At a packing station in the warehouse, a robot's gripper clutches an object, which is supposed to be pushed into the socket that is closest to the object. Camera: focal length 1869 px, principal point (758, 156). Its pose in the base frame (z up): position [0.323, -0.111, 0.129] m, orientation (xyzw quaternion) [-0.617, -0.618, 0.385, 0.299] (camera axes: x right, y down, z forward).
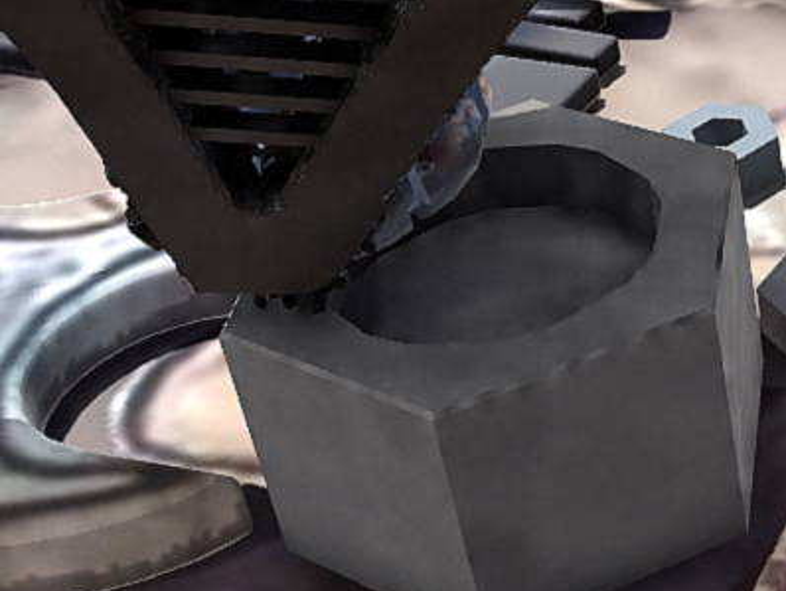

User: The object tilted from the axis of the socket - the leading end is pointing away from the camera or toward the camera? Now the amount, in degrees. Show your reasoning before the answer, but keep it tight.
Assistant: Leading end at (346, 177)
10 mm back along its center line: (314, 113)
If it were straight, that would be at (327, 105)
The difference has a component of 3.3 px toward the camera
At about 4.03 px/mm, that's 3.3 / 4.03 = 0.8 mm
Its back end leans asin(0.8 / 10) = 5° that way, so its leading end points away from the camera
Answer: 5 degrees away
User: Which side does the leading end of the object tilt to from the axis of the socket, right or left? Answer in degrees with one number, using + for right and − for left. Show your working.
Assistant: Leading end at (346, 177)
10 mm back along its center line: (314, 113)
If it were straight, that would be at (327, 105)
The difference has a component of 14.4 px left
At about 8.78 px/mm, that's 14.4 / 8.78 = 1.6 mm
Its back end leans asin(1.6 / 10) = 9° that way, so its leading end points right
Answer: 9
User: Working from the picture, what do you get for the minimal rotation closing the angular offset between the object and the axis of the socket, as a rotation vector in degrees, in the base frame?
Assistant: [-7, -8, 0]
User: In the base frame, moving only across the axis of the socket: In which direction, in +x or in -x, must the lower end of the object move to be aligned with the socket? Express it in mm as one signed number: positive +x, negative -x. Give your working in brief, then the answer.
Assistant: Move right ≈ 14.5 mm, along [-0.33, 0.94, 0.00]
Move away from the camera ≈ -12.3 mm, along [-0.94, -0.33, 0.00]
x: 14.5 × -0.33 + -12.3 × -0.94 = 6.8 mm
Answer: 6.8
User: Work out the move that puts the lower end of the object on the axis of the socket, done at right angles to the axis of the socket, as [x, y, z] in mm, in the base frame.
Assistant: [6.8, 17.7, 0.0]
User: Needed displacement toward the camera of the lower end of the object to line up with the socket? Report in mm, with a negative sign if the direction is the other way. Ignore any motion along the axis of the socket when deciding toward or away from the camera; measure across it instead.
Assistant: 12.3
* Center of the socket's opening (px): (488, 236)
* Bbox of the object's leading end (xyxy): [201, 81, 491, 284]
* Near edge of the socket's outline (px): (518, 336)
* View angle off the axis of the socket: 57 degrees
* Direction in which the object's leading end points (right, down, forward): [0.24, 0.75, 0.61]
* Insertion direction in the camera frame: [0.11, 0.84, 0.53]
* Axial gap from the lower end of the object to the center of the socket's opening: 5.1 mm
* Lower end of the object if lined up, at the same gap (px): (480, 200)
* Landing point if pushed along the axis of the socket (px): (355, 212)
